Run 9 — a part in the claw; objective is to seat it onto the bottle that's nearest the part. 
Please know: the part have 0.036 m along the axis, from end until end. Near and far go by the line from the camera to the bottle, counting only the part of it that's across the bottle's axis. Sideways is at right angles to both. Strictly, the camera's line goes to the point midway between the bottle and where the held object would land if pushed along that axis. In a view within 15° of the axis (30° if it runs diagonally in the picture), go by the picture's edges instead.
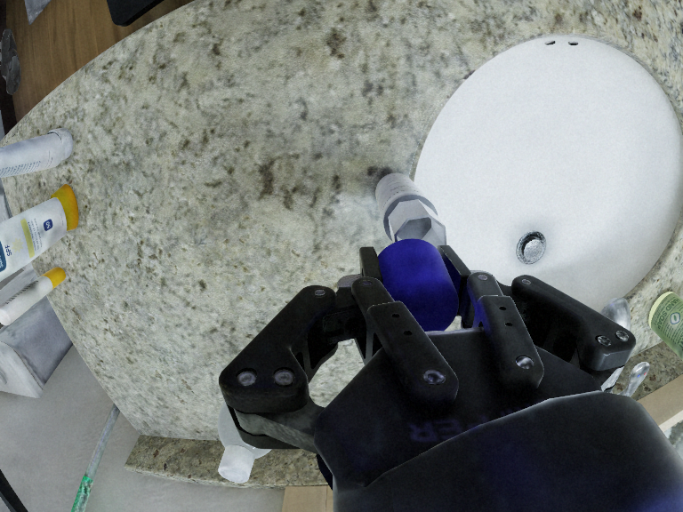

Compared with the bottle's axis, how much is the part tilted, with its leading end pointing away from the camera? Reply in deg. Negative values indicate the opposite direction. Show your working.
If it were straight, the part would be seen about 28° from end-on
It's seen about 37° from end-on
Its rear end leans 37 - 28 = 9° farther from the camera, so its leading end points closer to the camera
=> -9

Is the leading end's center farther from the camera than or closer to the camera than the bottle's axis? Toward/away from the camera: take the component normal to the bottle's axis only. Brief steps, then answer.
Leading end at (408, 269), bottle at (421, 241)
Gap along the axis ≈ 14.5 mm
Pushed straight on, it lands at (404, 257)
Its miss has a component of 8.1 px farther from the camera
Scale that way ≈ 1.68 px/mm
Offset = 8.1 / 1.68 = 4.8 mm
=> Farther

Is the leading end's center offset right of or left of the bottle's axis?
Left
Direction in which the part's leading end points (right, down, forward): [-0.01, -0.55, 0.84]
